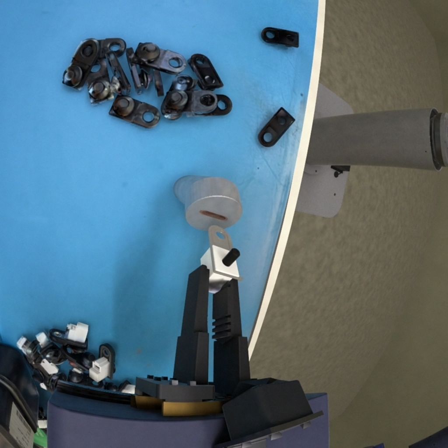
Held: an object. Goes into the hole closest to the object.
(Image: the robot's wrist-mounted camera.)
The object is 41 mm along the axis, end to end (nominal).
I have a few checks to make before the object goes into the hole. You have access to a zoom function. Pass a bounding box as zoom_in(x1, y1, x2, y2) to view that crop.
zoom_in(160, 180, 290, 310)
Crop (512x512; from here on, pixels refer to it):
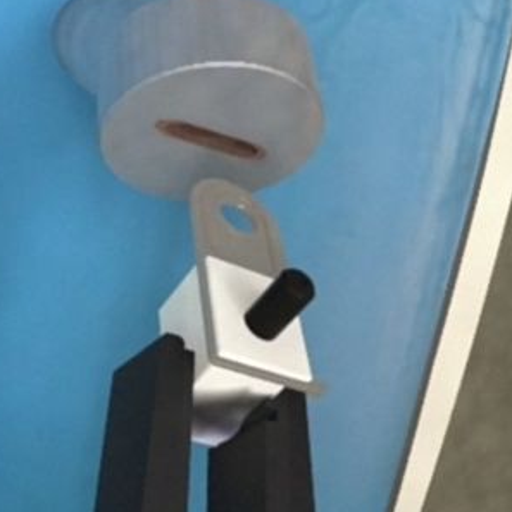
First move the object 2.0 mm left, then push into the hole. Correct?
No. Tilt the object's rear end 16° to the far side, pivoting on its leading end. Then make that move, and slide it straight in.
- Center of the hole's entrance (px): [212, 140]
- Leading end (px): [230, 184]
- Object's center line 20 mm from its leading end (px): [244, 269]
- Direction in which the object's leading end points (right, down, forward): [-0.13, -0.64, 0.76]
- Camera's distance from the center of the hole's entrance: 15.9 cm
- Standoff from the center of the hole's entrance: 9.7 mm
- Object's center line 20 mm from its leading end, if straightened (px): [243, 290]
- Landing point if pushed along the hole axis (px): [224, 138]
